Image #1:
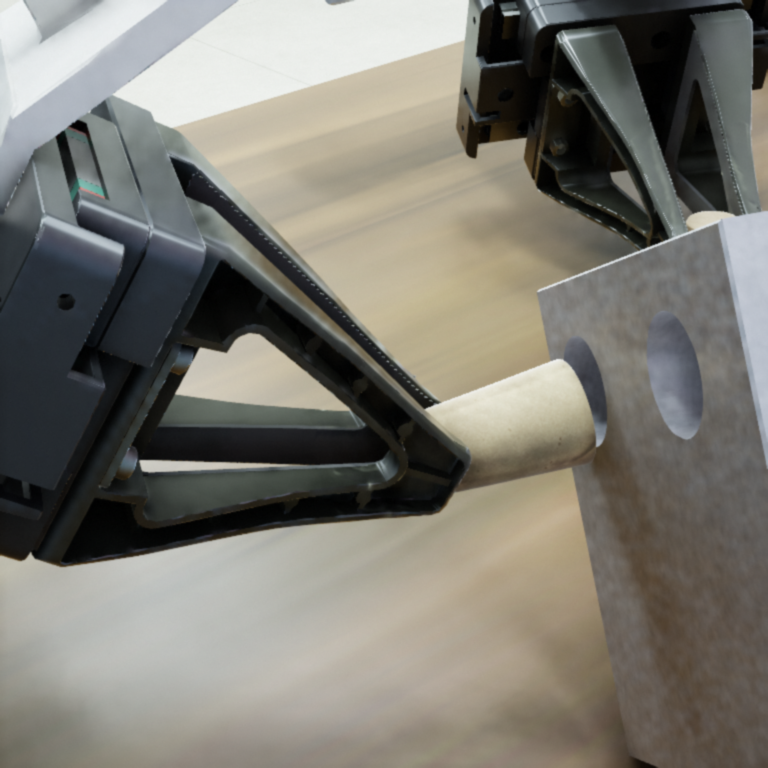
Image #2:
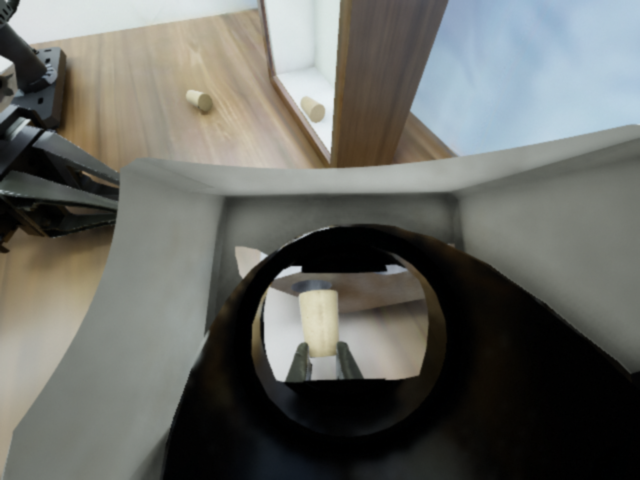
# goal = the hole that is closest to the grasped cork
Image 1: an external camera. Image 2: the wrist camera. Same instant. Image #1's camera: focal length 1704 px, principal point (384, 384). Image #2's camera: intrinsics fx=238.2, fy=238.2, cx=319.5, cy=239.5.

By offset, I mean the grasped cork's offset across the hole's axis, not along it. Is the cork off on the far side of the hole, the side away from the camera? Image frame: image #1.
No
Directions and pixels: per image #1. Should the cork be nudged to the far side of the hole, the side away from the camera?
Yes
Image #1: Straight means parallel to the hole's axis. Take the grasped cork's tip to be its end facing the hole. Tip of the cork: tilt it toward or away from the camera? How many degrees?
Away, 1.9°
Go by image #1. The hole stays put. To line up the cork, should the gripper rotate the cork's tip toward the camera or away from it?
Rotate the tip 1.9° away from the camera.
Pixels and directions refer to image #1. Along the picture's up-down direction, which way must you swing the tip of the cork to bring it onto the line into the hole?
Downward
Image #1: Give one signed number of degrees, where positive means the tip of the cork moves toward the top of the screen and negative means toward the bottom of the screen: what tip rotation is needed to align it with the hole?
-5.0
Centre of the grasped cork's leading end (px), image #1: (574, 410)
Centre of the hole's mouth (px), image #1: (584, 391)
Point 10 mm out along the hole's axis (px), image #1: (536, 400)
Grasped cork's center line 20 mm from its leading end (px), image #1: (477, 439)
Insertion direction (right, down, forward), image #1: [0.96, -0.18, 0.23]
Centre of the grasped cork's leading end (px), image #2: (318, 293)
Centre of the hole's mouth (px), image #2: (311, 286)
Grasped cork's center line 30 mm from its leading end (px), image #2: (322, 355)
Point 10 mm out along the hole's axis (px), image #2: (312, 305)
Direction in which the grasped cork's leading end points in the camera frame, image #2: [-0.08, -0.91, 0.41]
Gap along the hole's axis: 4 mm
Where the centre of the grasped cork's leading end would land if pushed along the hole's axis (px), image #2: (317, 287)
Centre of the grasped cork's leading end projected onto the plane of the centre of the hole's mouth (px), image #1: (591, 407)
